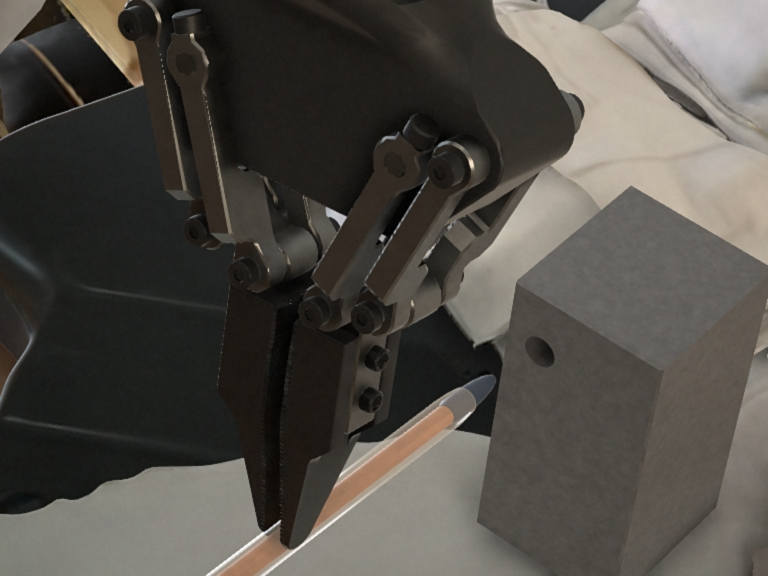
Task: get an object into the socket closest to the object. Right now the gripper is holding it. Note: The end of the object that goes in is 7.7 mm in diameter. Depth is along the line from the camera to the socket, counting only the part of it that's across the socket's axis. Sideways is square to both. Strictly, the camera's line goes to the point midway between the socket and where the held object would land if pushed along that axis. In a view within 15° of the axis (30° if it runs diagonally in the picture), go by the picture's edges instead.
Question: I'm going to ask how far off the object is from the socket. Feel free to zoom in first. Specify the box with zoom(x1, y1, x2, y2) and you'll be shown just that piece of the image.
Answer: zoom(420, 260, 640, 480)
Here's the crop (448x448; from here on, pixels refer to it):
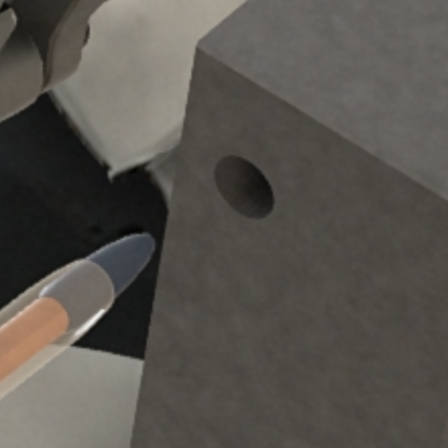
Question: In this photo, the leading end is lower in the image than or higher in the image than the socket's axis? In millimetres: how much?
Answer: 2.4 mm higher
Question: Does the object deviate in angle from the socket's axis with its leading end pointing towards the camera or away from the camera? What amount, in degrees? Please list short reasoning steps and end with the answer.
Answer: If it were straight, the object would be seen about 53° from end-on
It's seen about 49° from end-on
Its rear end leans 53 - 49 = 4° towards the camera, so its leading end points away from the camera
=> 4° away
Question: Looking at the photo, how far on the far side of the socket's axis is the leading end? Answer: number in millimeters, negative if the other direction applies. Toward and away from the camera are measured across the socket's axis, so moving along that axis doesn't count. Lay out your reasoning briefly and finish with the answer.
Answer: Leading end at (150, 239), socket at (244, 187)
Gap along the axis ≈ 17.2 mm
Pushed straight in, it lands at (241, 161)
Its miss has a component of 14.6 px towards the camera
Scale that way ≈ 5.38 px/mm
Offset = 14.6 / 5.38 = 2.7 mm
=> -2.7
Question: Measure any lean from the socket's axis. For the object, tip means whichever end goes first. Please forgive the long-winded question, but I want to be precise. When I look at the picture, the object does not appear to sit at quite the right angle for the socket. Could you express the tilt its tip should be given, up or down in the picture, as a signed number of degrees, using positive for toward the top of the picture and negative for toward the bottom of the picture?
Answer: +2°
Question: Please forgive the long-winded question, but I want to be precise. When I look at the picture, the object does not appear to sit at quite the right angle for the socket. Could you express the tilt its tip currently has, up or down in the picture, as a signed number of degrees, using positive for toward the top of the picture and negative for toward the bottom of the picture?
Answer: -2°
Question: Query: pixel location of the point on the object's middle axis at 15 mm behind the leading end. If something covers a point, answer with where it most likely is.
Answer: (71, 300)
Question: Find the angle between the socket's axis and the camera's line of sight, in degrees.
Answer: 52
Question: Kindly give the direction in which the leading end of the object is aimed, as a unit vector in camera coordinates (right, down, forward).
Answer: [0.62, -0.44, 0.65]
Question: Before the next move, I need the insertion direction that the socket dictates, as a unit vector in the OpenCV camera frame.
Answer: [0.63, -0.50, 0.60]
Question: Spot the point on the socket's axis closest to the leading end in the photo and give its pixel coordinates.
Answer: (154, 265)
